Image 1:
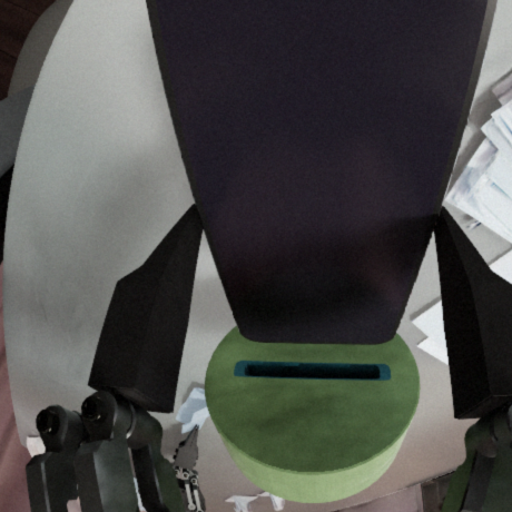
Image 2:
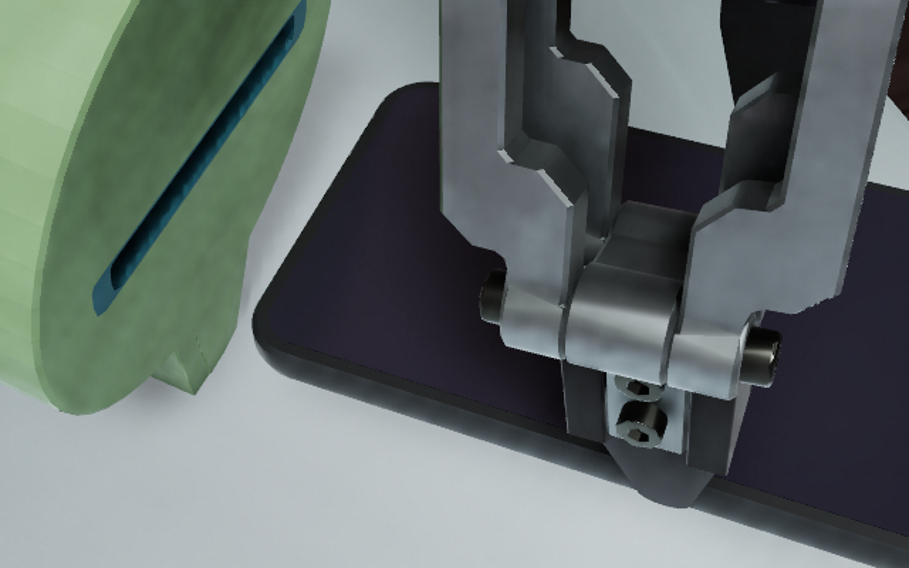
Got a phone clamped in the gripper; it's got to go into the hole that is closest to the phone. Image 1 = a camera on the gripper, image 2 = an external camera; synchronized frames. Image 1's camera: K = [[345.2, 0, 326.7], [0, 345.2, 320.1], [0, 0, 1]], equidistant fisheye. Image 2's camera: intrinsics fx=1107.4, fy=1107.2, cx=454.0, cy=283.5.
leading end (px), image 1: (317, 337)
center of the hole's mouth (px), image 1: (311, 370)
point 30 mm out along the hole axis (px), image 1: (311, 330)
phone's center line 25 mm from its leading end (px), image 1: (317, 306)
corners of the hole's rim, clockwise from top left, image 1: (246, 361), (379, 364), (380, 379), (243, 375)
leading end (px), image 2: (324, 206)
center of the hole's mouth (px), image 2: (211, 143)
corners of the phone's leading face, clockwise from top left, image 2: (389, 82), (393, 111), (251, 347), (241, 321)
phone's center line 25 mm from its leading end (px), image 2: (447, 240)
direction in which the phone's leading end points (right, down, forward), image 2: [-0.92, -0.26, 0.28]
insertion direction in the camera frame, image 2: [-0.92, -0.40, 0.07]
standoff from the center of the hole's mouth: 25 mm
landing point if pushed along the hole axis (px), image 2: (203, 154)
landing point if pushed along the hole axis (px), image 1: (317, 370)
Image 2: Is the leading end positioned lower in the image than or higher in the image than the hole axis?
lower
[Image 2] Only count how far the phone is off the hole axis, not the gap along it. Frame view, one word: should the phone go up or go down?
up
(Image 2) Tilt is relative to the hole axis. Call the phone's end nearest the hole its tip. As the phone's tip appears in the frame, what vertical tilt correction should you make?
Tip tilted up
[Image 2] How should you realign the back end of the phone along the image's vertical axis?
Tilt it down
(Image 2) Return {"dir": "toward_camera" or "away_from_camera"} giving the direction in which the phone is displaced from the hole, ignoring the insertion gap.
{"dir": "toward_camera"}
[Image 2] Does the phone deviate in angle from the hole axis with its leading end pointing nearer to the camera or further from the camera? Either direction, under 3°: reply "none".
further
